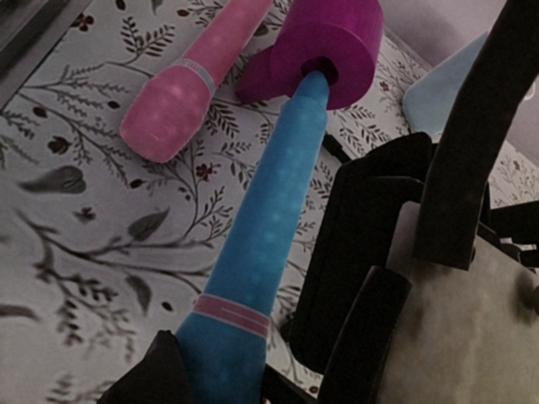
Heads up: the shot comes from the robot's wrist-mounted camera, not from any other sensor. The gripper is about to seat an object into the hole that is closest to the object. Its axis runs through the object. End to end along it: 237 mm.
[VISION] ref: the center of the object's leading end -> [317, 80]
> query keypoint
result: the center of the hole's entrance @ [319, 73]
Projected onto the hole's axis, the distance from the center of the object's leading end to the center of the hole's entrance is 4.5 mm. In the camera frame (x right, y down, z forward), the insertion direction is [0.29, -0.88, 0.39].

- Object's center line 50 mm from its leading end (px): [299, 130]
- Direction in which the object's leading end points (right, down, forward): [0.31, -0.84, 0.45]
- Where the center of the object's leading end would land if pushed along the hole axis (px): [318, 76]
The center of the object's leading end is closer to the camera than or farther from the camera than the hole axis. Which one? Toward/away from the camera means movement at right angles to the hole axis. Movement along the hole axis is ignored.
Farther
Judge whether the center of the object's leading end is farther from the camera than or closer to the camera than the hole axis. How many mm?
Farther, 2.9 mm
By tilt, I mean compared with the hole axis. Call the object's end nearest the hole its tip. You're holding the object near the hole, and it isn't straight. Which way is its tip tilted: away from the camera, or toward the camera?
away
